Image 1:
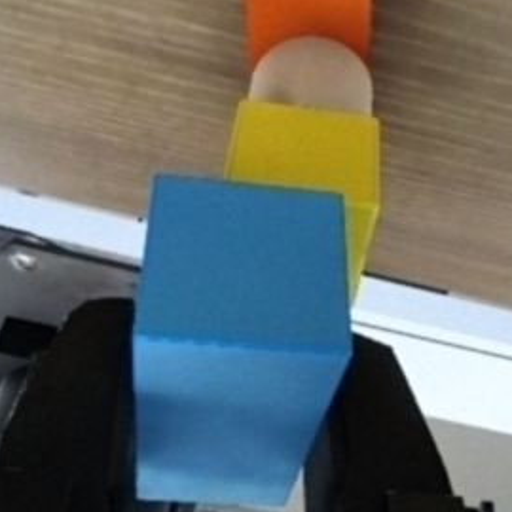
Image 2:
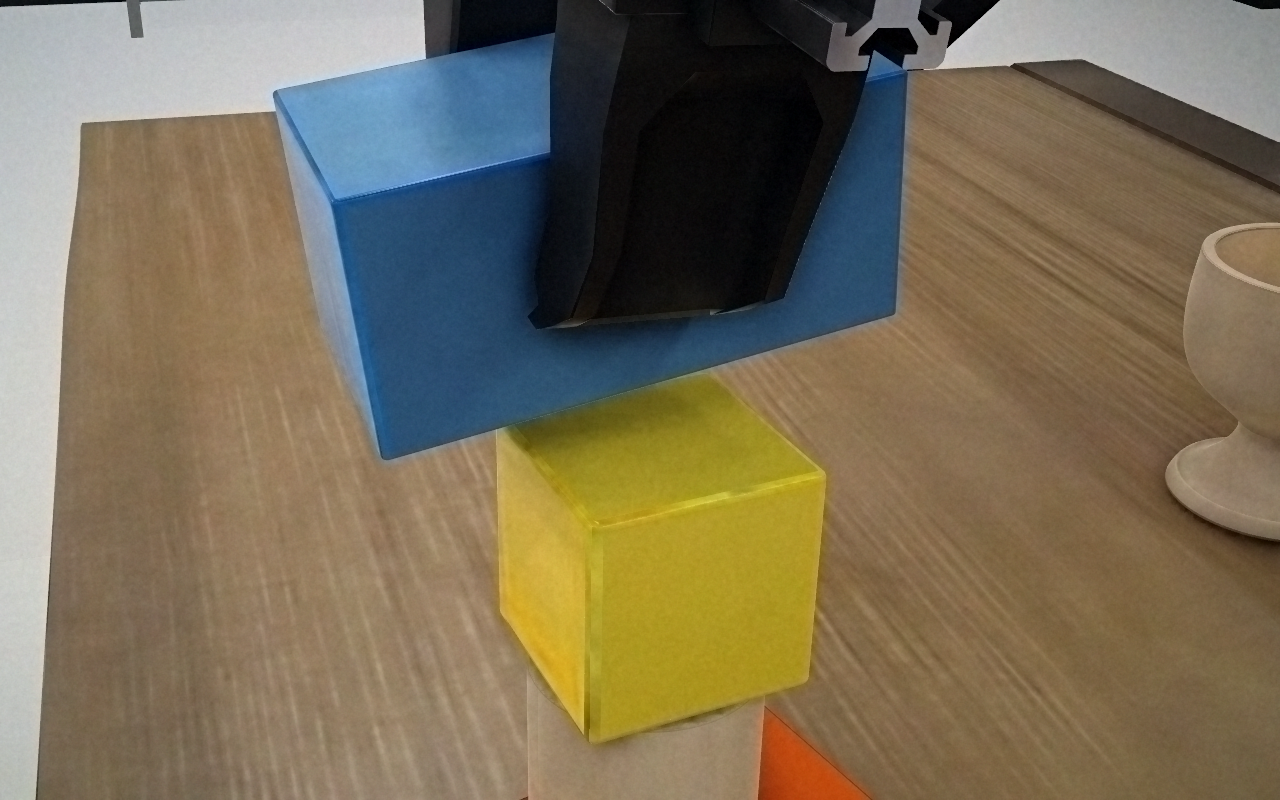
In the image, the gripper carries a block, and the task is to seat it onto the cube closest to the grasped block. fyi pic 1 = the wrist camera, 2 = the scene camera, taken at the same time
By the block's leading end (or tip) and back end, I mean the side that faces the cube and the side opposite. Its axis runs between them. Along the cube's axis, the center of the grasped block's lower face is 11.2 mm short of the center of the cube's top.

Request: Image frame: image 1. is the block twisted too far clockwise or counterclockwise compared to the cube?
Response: clockwise
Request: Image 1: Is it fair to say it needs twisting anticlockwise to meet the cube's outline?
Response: Yes
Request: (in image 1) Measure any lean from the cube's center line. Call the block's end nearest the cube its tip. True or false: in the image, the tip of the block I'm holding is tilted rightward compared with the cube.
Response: False
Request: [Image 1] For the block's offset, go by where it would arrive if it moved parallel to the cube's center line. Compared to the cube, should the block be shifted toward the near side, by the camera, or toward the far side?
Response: Toward the near side, 2 mm.
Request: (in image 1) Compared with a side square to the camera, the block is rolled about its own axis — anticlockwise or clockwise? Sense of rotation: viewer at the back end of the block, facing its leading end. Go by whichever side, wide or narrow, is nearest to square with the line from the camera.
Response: Clockwise
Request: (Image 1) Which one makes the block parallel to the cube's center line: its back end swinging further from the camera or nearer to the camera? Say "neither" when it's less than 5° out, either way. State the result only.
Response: Nearer
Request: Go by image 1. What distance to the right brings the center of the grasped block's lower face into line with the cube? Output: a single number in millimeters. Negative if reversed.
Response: +10
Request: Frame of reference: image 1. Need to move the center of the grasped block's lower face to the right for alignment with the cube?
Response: Yes
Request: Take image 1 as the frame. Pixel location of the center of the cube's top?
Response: (292, 253)
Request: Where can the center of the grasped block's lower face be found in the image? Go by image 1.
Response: (233, 294)
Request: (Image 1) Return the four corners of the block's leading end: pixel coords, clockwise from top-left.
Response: (154, 171), (347, 192), (287, 378), (151, 368)
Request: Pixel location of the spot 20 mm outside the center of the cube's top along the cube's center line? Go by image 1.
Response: (283, 329)
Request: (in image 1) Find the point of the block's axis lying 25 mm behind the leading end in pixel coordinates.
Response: (227, 414)
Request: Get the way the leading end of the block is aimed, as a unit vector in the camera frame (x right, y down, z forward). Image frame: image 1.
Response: [0.00, -0.84, 0.55]
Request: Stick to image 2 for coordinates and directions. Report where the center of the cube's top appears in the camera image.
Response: (657, 440)
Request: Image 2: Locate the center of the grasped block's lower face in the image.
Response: (605, 321)
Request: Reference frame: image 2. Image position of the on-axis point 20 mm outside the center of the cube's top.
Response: (661, 278)
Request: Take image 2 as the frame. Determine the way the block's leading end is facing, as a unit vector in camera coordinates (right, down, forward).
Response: [0.06, 0.82, 0.57]
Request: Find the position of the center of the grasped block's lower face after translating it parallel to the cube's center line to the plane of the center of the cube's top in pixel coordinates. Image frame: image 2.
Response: (604, 407)
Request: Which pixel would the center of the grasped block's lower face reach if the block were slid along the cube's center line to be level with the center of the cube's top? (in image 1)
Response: (240, 254)
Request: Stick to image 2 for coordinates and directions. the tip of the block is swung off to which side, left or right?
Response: right
